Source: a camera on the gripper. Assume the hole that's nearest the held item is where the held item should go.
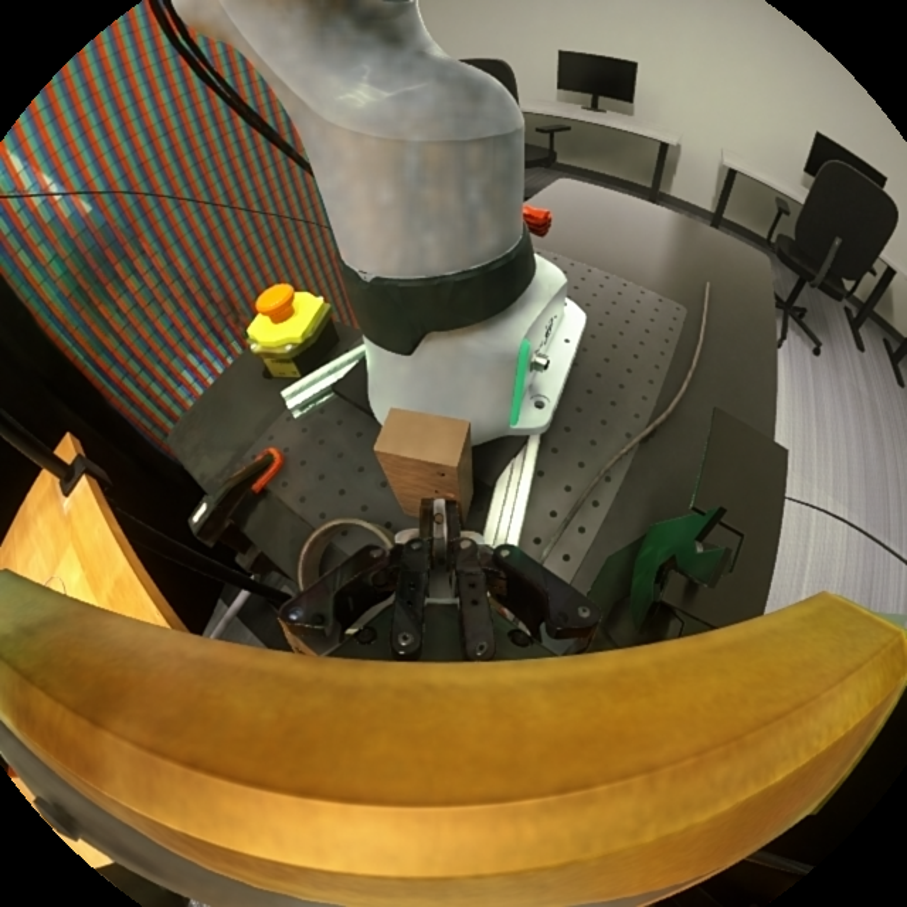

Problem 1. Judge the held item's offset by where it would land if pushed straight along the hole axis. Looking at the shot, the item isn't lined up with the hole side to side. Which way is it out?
Left
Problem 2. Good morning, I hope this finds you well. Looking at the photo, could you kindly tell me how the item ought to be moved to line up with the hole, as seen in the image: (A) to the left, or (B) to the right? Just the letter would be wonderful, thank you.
B
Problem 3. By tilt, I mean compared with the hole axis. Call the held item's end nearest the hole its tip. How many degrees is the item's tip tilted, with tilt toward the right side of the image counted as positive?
-14°
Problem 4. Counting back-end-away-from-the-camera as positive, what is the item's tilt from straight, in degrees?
15 degrees
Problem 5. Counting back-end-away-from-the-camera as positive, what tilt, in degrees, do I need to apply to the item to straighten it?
-15 degrees
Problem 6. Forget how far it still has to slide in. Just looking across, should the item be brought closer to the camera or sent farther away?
farther away
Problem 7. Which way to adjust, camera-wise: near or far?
Far.
